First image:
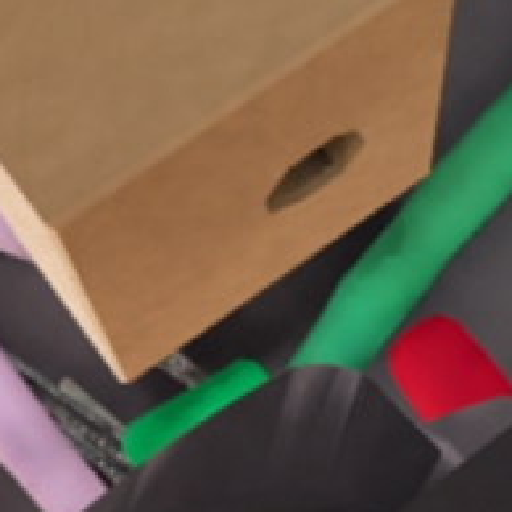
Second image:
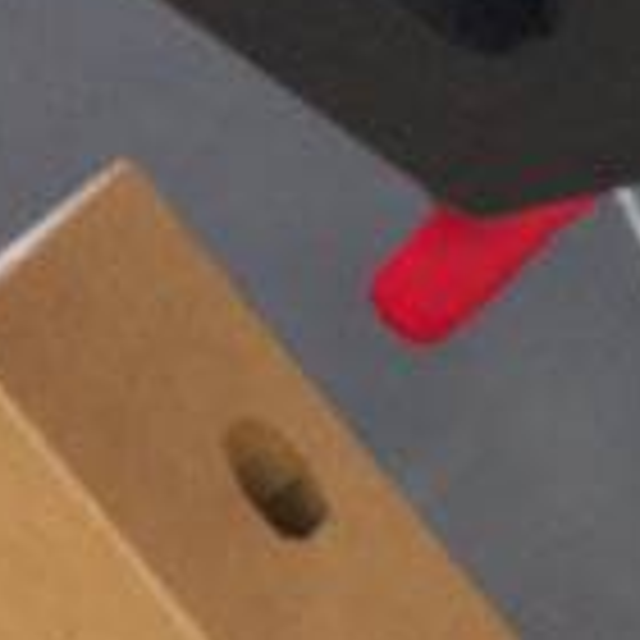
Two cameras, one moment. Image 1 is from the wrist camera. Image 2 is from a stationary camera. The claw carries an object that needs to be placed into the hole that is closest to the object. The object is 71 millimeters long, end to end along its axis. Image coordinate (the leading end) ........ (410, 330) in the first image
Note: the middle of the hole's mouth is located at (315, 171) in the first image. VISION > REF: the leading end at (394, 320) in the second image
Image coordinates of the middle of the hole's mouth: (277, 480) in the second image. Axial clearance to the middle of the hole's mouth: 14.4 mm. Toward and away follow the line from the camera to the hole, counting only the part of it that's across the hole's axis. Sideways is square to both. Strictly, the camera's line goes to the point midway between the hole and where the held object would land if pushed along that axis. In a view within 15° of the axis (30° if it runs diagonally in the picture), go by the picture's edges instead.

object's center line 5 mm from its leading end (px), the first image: (452, 388)
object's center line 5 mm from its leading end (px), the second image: (449, 271)
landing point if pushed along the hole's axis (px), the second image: (224, 443)
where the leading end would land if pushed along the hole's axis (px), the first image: (287, 170)
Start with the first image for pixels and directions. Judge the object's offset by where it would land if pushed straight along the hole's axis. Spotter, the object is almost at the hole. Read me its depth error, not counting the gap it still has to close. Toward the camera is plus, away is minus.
+4.5 mm
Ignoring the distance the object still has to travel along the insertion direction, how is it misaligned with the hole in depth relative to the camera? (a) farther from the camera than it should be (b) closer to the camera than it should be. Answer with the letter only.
b
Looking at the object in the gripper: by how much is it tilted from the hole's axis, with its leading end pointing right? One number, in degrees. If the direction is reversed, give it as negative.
+2
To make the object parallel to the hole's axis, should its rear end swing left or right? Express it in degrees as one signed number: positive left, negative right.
-2
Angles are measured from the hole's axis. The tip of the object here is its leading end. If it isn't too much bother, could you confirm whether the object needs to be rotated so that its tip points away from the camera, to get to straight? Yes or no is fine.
No
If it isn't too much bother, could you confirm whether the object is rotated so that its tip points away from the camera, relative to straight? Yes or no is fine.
Yes
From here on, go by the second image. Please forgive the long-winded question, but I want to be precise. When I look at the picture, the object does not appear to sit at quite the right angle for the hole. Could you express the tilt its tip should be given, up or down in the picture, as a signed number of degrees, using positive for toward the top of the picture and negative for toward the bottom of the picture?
+5°
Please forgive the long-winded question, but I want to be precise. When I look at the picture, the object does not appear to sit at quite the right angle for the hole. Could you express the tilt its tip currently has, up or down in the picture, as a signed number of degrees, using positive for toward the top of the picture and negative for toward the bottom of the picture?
-5°
